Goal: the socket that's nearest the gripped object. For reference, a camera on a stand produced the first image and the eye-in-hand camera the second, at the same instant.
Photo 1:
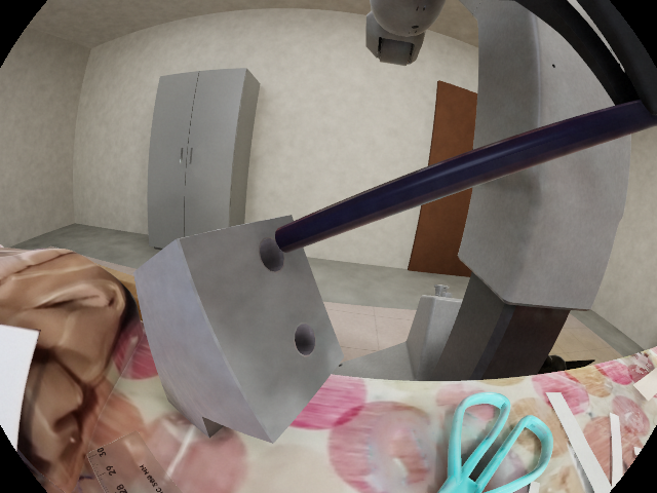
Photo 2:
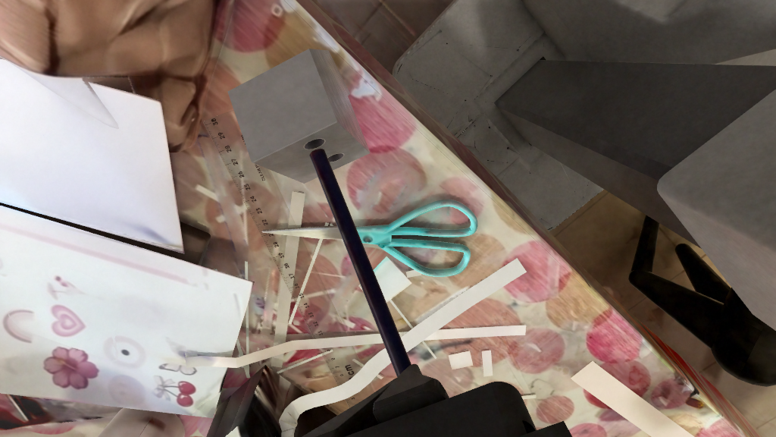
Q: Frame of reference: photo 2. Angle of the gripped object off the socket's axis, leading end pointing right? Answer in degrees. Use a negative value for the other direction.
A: -1
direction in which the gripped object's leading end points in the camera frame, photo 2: [-0.38, -0.90, 0.18]
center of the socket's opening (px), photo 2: (314, 144)
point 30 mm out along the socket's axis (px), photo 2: (333, 196)
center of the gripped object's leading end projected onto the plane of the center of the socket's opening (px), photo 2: (312, 142)
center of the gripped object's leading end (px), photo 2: (316, 152)
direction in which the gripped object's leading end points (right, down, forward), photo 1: [-0.84, 0.29, 0.47]
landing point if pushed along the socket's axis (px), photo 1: (270, 245)
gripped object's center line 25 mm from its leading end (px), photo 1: (354, 212)
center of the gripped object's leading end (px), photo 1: (283, 240)
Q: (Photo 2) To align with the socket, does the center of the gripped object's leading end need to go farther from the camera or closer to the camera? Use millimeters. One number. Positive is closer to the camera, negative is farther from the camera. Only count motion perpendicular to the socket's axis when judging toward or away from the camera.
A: -3.1
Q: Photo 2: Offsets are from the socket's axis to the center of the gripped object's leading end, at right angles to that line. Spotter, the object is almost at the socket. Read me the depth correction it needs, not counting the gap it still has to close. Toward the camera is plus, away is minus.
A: -3.1 mm
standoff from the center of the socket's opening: 5.8 mm
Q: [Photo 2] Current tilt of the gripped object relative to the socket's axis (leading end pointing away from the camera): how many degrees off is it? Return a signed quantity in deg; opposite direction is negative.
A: 1
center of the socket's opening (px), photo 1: (272, 254)
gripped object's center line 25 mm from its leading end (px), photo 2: (334, 195)
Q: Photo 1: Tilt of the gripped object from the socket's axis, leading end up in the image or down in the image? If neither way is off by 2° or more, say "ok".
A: ok
